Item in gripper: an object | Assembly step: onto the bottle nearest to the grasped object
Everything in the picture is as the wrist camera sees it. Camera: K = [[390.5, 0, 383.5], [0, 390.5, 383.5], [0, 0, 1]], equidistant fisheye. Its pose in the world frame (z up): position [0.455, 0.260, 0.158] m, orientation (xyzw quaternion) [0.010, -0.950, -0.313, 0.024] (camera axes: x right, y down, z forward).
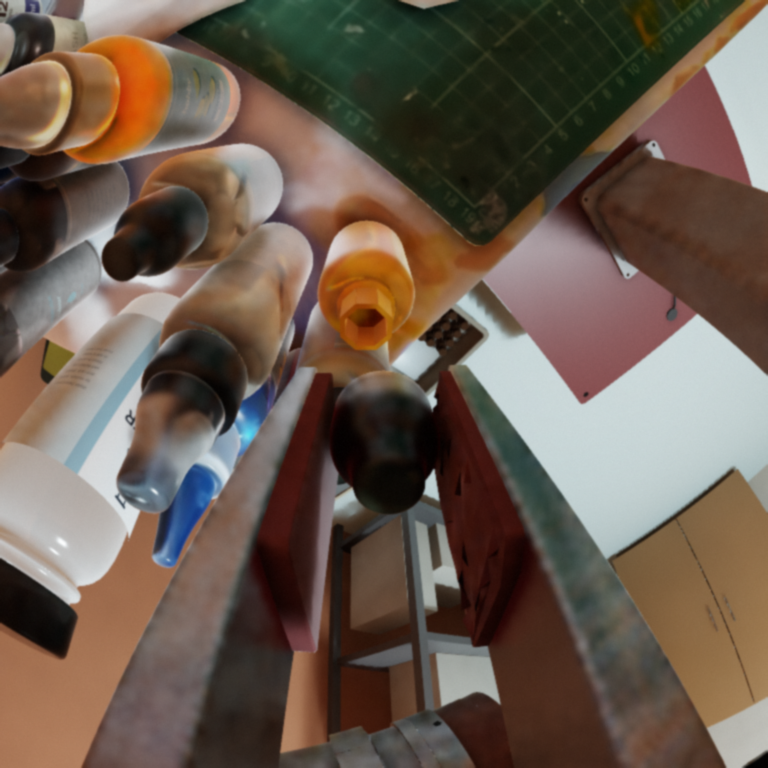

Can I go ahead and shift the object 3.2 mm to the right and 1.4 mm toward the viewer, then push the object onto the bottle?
No. That move goes the wrong way. Tilt the object's rear end 18° away from the viewer, pivoting on its leading end. Shift the object 3.2 mm to the left and 1.4 mm toward the viewer. Then push it straight on.
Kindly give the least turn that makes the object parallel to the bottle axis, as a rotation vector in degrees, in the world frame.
[-18, -1, 0]
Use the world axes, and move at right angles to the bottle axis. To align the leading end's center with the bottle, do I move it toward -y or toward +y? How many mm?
-y, 1.3 mm
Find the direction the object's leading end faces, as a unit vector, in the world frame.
[-0.02, 0.30, -0.95]
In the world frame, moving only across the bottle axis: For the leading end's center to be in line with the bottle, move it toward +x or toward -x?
+x
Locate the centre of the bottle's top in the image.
[366, 327]
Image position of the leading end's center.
[382, 416]
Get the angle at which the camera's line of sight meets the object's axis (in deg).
24°
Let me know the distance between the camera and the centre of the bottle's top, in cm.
10.5 cm
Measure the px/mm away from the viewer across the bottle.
3.3
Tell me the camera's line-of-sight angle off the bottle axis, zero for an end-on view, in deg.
28°
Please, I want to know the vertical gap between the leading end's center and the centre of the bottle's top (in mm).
34.5 mm
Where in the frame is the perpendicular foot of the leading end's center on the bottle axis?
[366, 411]
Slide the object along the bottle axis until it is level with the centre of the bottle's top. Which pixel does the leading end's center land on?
[378, 332]
